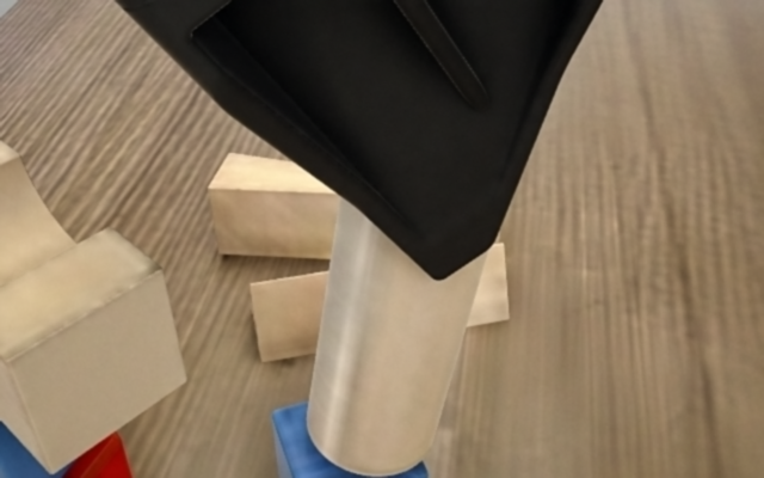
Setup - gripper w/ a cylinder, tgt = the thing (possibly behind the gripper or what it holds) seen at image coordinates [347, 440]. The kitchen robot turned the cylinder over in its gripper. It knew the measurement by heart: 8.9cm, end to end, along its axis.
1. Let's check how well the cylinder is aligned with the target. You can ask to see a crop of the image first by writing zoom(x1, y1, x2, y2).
zoom(270, 148, 600, 478)
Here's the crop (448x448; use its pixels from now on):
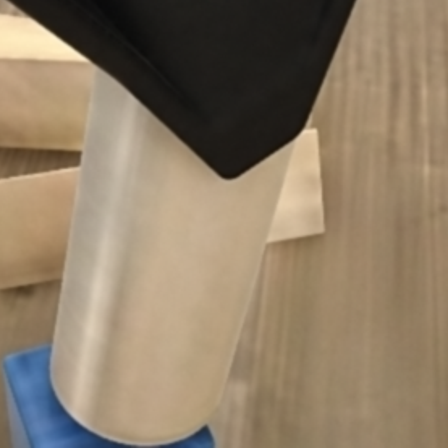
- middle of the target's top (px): (105, 396)
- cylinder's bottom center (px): (136, 373)
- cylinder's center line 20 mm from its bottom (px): (155, 290)
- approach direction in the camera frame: [0.00, 0.76, 0.65]
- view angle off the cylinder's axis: 40.8 deg
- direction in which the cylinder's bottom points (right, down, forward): [-0.15, 0.78, 0.61]
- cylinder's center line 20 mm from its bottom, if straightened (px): (135, 293)
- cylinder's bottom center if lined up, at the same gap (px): (105, 381)
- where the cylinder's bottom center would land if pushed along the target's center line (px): (136, 389)

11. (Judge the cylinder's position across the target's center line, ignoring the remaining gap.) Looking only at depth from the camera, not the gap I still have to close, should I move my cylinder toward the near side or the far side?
Toward the near side.

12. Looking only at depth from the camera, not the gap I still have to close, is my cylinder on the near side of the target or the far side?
It's on the far side.

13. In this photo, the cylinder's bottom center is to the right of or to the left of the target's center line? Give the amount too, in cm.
right, 0.53 cm

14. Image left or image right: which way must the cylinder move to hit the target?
Image left

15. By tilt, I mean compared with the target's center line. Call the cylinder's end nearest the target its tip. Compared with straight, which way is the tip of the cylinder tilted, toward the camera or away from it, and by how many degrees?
Toward the camera, 1.9°

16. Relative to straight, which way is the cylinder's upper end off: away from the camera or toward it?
Its upper end is off away from the camera.

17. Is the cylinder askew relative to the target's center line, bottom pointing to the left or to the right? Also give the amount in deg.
left, 8.7 deg

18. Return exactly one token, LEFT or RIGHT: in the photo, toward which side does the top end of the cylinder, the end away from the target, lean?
RIGHT
